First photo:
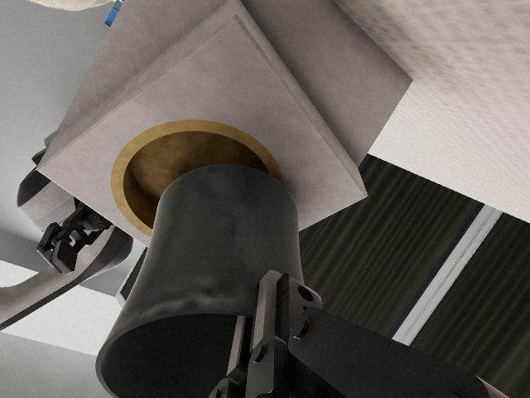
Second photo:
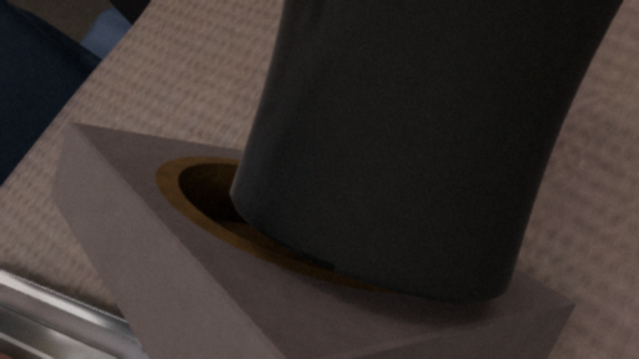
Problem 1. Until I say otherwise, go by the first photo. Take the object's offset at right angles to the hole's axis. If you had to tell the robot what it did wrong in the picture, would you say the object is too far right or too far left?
I'd say it's too far right.
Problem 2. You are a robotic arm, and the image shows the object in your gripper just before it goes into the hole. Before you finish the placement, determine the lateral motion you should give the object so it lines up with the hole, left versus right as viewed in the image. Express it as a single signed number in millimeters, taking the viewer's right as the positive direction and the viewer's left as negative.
-17.1 mm
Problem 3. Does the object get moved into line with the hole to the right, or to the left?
left
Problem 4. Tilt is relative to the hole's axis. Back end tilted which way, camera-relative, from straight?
Toward the camera.
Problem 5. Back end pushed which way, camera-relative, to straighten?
Away from the camera.
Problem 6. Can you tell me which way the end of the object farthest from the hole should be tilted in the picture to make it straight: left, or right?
Right
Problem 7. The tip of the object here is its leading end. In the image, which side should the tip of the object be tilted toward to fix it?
Left
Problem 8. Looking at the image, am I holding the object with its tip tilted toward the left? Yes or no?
No
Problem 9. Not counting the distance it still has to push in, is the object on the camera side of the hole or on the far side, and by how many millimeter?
On the far side, 15.7 mm.
